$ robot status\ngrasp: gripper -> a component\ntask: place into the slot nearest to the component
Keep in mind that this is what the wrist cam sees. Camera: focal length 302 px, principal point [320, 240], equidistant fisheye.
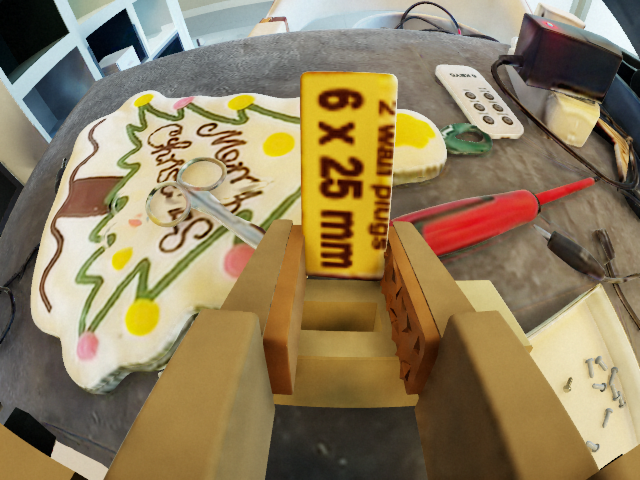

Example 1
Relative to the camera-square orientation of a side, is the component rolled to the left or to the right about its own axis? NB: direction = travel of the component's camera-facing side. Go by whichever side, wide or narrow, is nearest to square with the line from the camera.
Left
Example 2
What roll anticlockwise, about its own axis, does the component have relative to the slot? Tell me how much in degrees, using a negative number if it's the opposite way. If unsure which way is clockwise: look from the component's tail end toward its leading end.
-5
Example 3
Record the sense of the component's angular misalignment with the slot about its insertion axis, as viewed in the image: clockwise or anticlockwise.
clockwise
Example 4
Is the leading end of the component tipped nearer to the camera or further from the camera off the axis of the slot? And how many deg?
1° nearer
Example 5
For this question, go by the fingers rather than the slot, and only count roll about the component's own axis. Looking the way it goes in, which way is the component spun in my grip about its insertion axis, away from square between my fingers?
Clockwise
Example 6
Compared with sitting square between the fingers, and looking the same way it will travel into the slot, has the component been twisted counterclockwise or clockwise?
clockwise
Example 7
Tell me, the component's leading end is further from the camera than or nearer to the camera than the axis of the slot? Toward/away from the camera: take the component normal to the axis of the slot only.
Further
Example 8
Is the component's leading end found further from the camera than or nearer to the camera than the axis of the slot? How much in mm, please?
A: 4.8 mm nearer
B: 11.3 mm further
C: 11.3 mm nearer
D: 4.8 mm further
B
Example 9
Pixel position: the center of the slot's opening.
[332, 315]
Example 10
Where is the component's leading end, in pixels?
[342, 272]
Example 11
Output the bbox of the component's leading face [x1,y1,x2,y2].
[300, 260, 382, 284]
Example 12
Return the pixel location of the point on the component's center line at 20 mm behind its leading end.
[347, 183]
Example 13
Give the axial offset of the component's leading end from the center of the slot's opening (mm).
3.1
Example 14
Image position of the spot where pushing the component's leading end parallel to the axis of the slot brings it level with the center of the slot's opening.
[342, 283]
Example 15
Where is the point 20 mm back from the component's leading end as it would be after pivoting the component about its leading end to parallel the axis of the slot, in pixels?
[346, 184]
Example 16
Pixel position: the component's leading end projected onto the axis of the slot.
[332, 303]
